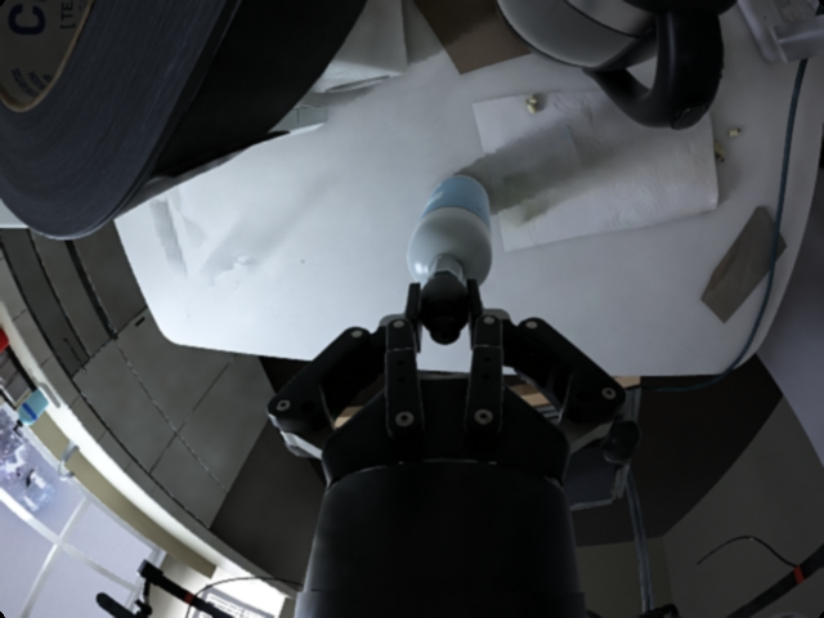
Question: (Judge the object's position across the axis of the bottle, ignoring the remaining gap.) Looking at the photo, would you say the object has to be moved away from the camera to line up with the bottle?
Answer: Yes

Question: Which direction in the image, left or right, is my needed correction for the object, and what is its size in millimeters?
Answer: Left, 1.3 mm

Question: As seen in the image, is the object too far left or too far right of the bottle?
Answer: Too far right

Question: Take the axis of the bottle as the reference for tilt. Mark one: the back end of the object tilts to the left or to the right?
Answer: right

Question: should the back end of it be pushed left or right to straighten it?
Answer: left

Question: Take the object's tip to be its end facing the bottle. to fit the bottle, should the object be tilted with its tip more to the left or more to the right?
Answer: right
